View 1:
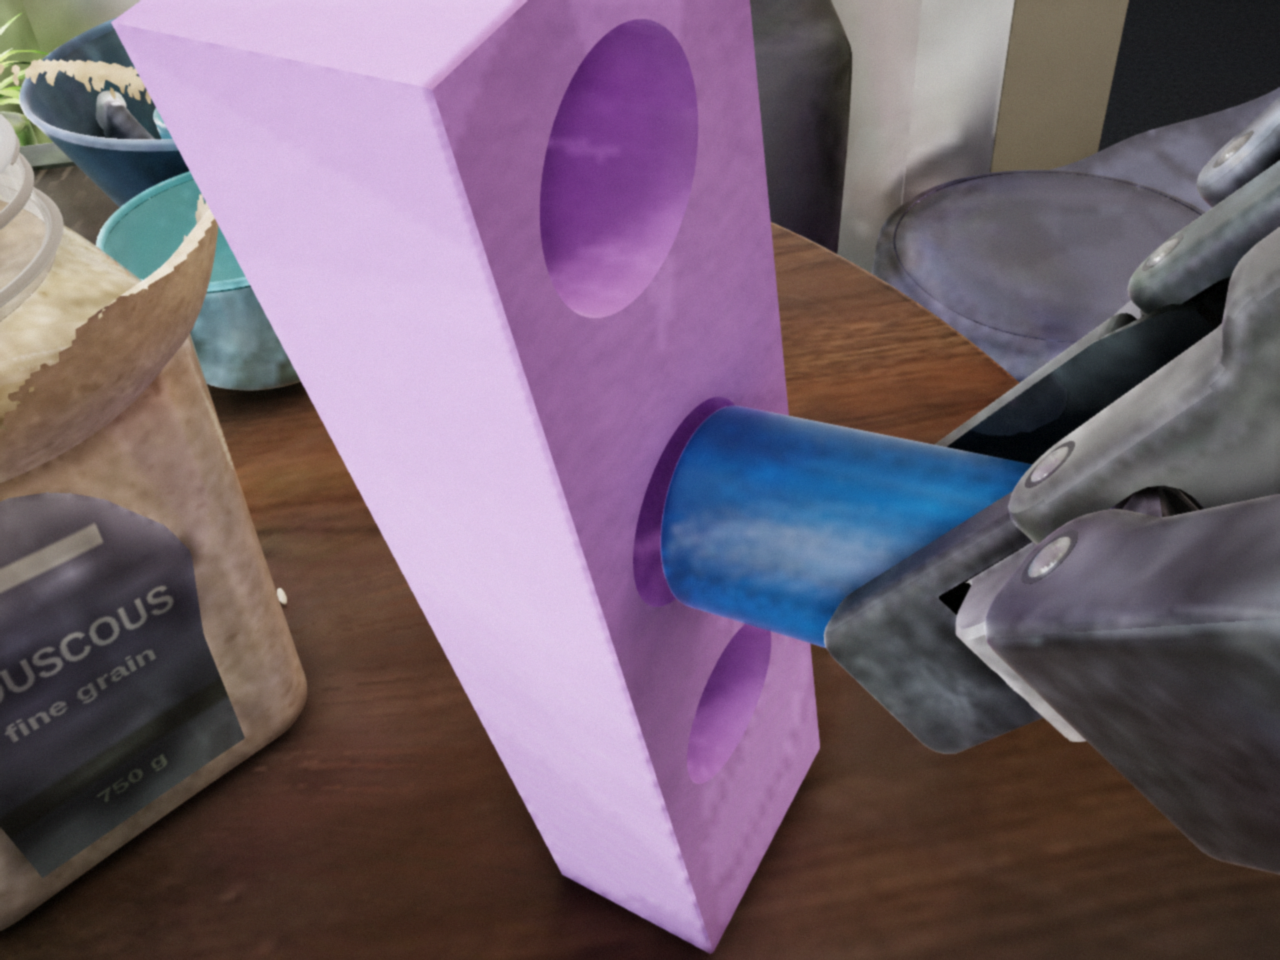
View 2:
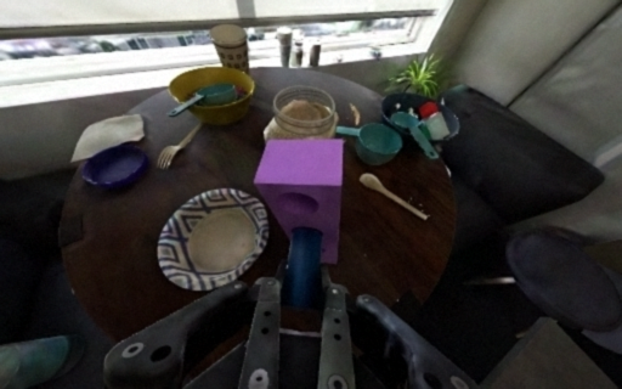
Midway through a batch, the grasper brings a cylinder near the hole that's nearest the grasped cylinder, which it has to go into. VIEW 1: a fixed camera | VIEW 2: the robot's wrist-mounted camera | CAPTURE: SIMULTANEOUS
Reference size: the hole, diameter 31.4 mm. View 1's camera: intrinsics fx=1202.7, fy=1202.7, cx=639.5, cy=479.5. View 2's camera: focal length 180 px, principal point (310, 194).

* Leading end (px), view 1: (711, 505)
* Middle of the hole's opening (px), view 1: (691, 502)
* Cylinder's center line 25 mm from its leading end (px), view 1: (878, 547)
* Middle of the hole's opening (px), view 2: (307, 233)
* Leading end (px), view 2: (307, 235)
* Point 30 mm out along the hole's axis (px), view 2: (303, 265)
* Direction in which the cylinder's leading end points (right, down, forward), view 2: [0.10, -0.78, 0.62]
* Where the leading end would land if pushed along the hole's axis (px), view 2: (307, 232)
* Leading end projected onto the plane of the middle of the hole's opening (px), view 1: (693, 498)
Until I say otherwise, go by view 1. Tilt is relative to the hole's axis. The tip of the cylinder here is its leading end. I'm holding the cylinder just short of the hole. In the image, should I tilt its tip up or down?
Up
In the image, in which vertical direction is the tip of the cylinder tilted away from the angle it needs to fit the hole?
Down
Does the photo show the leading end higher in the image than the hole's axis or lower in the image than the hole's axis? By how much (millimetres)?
Higher, 0.6 mm
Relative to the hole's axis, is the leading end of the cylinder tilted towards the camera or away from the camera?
Away
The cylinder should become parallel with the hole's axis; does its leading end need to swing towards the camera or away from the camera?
Towards
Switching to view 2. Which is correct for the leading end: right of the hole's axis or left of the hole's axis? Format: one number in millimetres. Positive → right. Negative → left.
0.4
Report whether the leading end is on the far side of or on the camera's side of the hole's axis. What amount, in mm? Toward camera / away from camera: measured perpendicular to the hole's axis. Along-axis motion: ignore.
Camera's side, 0.4 mm
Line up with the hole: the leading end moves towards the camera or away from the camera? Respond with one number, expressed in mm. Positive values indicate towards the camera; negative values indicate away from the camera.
-0.4
